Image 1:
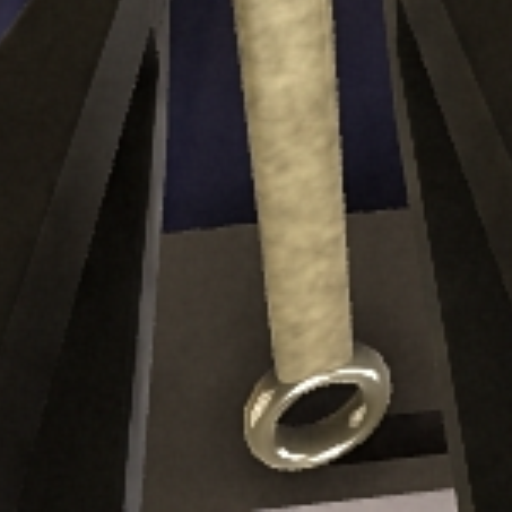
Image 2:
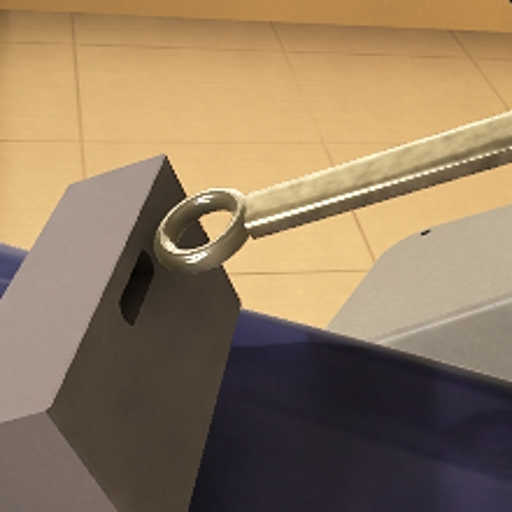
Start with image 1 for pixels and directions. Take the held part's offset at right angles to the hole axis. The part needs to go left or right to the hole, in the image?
Right
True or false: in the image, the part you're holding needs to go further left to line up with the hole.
False
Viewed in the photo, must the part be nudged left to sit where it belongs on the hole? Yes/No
No
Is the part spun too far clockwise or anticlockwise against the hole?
anticlockwise
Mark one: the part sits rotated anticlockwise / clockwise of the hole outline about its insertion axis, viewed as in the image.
anticlockwise
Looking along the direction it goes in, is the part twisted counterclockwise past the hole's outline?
Yes.
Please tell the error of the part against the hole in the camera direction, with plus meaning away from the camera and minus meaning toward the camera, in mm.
-1.9 mm
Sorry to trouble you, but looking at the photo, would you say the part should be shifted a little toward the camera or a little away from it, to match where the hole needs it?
away
